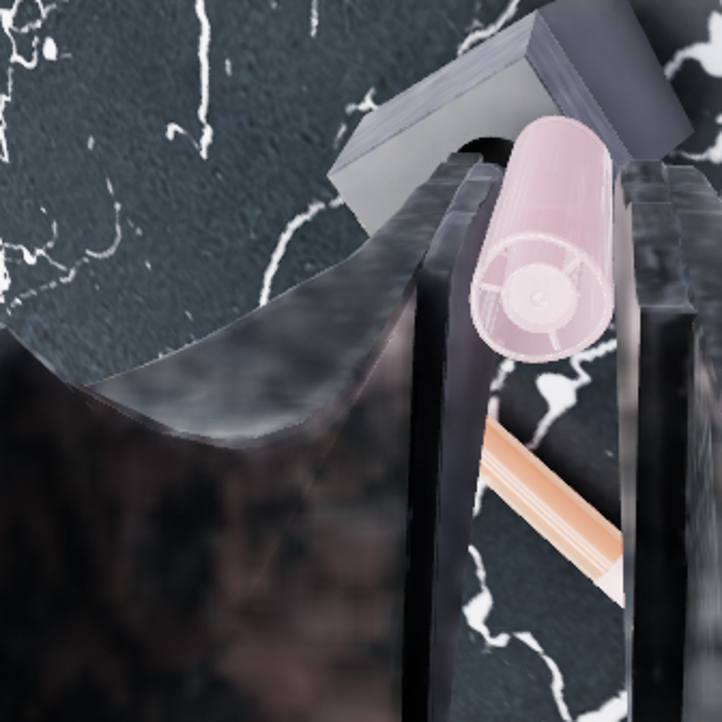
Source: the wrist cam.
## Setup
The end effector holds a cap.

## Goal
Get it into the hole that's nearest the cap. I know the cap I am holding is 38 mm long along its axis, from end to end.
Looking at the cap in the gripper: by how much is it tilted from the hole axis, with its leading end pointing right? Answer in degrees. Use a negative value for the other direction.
1
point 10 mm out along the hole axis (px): (489, 223)
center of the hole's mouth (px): (496, 193)
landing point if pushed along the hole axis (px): (560, 158)
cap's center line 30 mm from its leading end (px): (544, 264)
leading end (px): (559, 165)
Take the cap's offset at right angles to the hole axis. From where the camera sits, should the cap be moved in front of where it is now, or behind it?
behind
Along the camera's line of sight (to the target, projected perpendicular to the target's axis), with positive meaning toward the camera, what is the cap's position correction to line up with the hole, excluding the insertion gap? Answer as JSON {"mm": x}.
{"mm": -5.6}
